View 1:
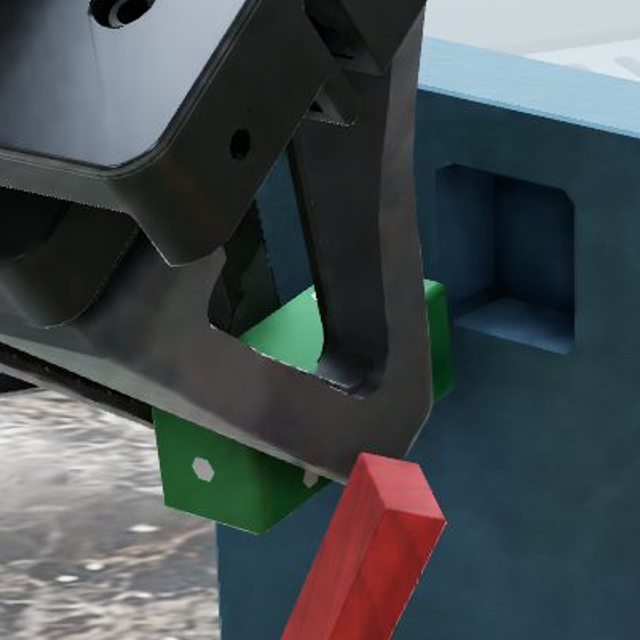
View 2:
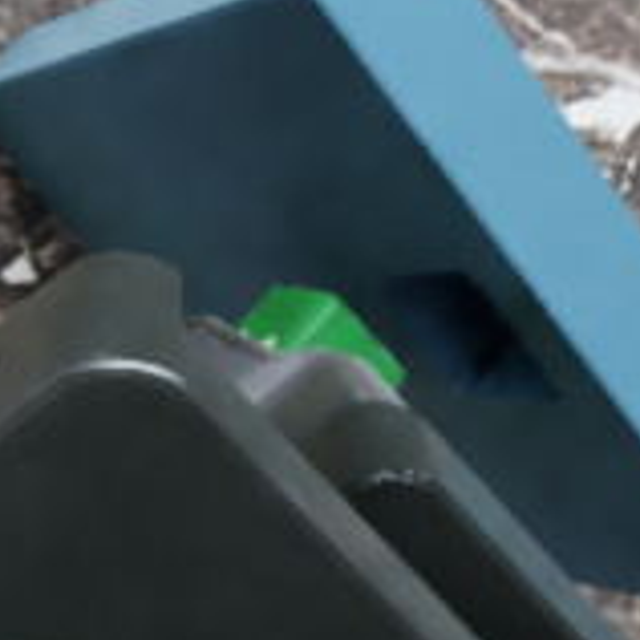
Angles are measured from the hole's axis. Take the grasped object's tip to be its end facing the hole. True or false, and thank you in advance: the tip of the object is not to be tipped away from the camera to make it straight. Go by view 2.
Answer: False
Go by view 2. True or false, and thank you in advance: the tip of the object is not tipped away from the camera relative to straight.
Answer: True
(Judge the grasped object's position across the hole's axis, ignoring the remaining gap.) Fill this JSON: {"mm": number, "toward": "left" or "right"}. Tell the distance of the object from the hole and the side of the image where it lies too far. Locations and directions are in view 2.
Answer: {"mm": 11.1, "toward": "left"}
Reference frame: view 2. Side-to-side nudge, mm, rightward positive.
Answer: 11.1 mm
